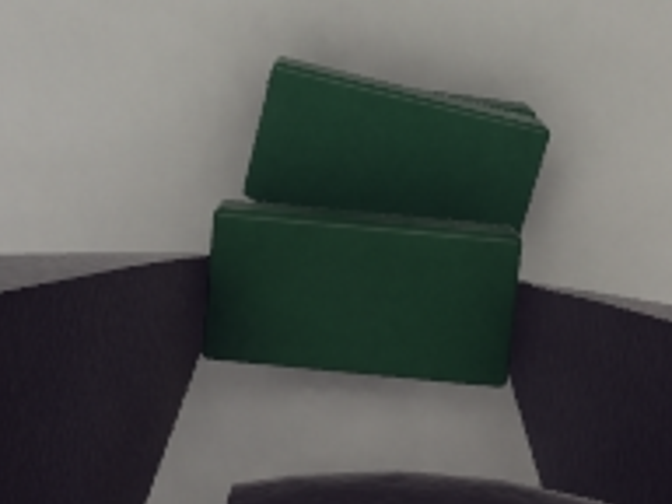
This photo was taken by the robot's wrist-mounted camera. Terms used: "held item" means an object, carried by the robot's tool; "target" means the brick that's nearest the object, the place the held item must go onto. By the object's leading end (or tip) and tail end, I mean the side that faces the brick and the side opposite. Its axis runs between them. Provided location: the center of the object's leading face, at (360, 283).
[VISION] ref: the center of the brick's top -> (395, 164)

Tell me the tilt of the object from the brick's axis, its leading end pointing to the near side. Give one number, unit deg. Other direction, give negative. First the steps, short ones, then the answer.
If it were straight, the object would be seen about 25° from end-on
It's seen about 18° from end-on
Its tail end leans 25 - 18 = 7° to the near side, so its leading end points to the far side
So: -7

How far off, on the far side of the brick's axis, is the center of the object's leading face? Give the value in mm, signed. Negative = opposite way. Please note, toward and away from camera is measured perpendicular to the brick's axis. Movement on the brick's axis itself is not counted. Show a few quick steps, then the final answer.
Leading end at (360, 283), brick at (395, 164)
Gap along the axis ≈ 7.1 mm
Pushed straight on, it lands at (359, 263)
Its miss has a component of 95.3 px to the far side
Scale that way ≈ 6.37 px/mm
Offset = 95.3 / 6.37 = 15.0 mm
So: 15.0

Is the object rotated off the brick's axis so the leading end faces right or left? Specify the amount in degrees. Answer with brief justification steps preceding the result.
Leading end at (360, 283)
10 mm back along its center line: (361, 308)
If it were straight, that would be at (361, 316)
The difference has a component of 0.9 px right
At about 7.55 px/mm, that's 0.9 / 7.55 = 0.1 mm
Its tail end leans asin(0.1 / 10) = 1° that way, so its leading end points left
So: 1° left

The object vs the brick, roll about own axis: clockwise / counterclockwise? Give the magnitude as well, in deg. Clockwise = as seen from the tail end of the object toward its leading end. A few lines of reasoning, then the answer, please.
Across its leading end, its midline runs from (213, 269) to (507, 297)
Matched to the brick, that would run from (217, 248) to (503, 319)
So it's rolled about 9° counterclockwise
So: 9° counterclockwise

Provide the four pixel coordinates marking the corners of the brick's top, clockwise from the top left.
(271, 60), (555, 129), (514, 265), (239, 199)

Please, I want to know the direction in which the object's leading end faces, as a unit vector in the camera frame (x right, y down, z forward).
[0.02, -0.07, 1.00]

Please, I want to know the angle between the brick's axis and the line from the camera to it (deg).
18
